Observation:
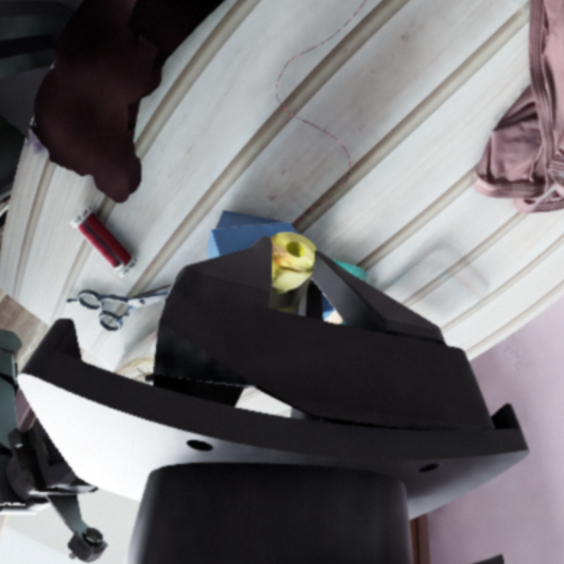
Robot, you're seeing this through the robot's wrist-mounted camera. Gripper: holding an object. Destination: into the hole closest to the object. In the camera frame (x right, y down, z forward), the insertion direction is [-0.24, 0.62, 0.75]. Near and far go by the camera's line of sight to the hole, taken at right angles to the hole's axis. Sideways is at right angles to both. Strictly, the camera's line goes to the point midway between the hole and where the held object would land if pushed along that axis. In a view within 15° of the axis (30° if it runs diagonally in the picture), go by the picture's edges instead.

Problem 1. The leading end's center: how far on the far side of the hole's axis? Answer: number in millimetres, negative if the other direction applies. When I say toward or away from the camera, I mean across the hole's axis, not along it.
-0.3
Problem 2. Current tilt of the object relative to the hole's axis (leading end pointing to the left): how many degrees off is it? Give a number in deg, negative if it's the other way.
+1
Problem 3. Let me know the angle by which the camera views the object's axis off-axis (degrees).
42
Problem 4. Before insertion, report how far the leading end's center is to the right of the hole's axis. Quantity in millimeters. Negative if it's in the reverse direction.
+0.6
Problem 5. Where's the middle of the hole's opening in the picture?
[274, 284]
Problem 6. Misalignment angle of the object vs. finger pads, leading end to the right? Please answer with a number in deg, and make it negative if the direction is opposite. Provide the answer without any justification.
-5
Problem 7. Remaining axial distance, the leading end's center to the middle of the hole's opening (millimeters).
2.7 mm
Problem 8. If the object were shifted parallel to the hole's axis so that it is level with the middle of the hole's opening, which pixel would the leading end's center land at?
[275, 285]
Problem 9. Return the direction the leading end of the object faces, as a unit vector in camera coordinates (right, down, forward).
[-0.29, 0.66, 0.70]
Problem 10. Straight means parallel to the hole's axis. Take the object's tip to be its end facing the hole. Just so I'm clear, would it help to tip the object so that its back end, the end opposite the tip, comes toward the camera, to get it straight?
Yes
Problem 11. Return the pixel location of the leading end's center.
[276, 282]
